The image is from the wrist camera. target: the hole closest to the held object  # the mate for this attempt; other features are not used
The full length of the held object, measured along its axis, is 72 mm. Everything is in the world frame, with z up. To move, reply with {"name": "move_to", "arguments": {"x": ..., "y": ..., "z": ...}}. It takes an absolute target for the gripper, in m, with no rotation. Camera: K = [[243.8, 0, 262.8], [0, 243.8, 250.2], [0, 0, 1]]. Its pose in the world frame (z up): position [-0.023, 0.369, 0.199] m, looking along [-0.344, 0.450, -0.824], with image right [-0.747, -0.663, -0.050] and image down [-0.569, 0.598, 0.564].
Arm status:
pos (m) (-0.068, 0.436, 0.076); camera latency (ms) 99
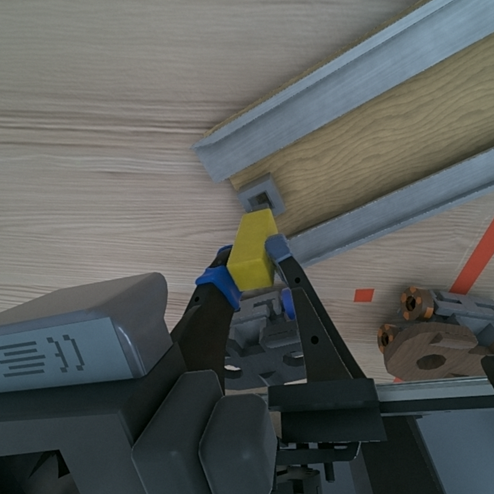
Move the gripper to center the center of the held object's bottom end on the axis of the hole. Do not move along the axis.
{"name": "move_to", "arguments": {"x": -0.065, "y": 0.435, "z": 0.076}}
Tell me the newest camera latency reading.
99 ms
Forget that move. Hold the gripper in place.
{"name": "move_to", "arguments": {"x": -0.068, "y": 0.436, "z": 0.076}}
